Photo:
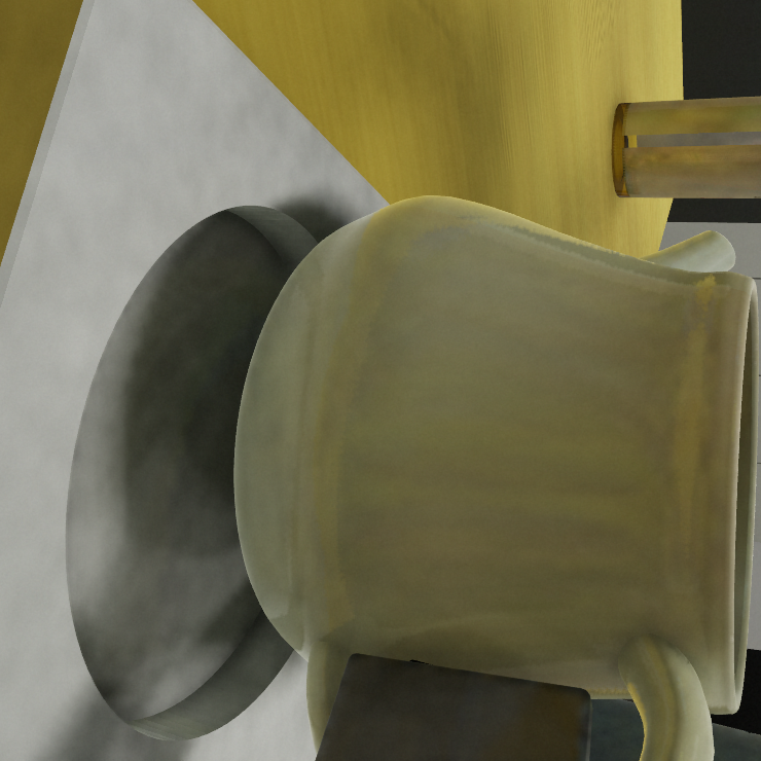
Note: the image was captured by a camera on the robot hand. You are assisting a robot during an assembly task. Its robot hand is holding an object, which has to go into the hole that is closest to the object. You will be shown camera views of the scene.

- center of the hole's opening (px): (250, 457)
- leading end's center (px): (329, 424)
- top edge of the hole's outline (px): (289, 216)
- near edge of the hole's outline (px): (76, 440)
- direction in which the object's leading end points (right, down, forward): [-0.88, -0.02, 0.47]
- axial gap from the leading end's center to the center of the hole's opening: 2.7 mm
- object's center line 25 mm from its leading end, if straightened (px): (456, 441)
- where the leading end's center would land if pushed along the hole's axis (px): (316, 422)
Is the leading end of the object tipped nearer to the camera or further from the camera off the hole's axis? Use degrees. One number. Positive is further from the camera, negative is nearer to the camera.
1
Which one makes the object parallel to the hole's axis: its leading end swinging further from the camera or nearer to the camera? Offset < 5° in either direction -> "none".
none
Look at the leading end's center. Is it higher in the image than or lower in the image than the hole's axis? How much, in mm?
7.6 mm higher
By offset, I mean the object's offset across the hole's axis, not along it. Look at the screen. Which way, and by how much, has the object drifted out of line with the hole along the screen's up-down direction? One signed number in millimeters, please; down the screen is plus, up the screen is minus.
-7.6 mm
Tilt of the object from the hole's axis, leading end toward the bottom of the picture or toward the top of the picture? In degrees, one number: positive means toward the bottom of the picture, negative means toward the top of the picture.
-1
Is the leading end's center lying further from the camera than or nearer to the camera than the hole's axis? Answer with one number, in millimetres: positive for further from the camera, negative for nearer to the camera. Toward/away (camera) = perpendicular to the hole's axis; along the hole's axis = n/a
21.6
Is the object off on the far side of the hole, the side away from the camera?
Yes
